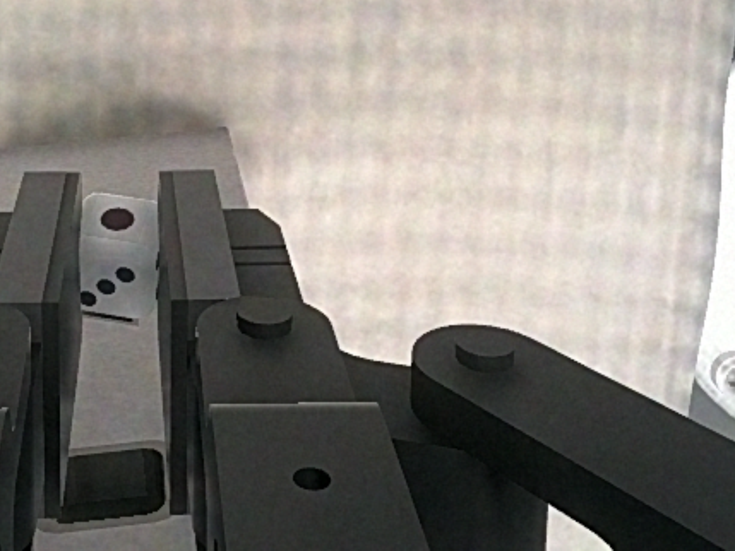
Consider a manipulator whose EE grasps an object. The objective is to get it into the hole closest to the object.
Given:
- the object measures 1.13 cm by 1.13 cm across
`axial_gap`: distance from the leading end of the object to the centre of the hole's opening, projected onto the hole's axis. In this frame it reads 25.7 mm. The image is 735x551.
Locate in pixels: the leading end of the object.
(118, 289)

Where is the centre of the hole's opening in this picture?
(107, 484)

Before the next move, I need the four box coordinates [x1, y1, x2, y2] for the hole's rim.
[46, 446, 166, 525]

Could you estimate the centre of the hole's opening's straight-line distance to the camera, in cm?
18.0 cm

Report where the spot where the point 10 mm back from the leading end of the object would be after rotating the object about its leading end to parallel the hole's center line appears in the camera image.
(110, 213)

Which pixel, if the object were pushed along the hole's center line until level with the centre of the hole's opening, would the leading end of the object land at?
(137, 481)

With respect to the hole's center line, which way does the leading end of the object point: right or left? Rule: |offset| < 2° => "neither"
Left

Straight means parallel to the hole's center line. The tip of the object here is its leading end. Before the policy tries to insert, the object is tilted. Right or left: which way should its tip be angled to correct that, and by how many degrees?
Right, 4 degrees

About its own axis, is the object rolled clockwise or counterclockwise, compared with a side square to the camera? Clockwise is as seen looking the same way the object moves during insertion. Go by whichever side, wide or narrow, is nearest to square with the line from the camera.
Clockwise

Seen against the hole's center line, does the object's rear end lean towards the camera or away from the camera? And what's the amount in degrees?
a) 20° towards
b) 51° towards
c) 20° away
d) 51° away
a

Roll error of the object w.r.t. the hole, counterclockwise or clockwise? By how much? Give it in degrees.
Clockwise, 15°

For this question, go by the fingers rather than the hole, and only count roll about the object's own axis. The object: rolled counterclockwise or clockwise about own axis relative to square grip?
Clockwise

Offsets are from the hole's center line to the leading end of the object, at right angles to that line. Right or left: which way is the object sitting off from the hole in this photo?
right

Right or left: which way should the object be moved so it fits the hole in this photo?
left
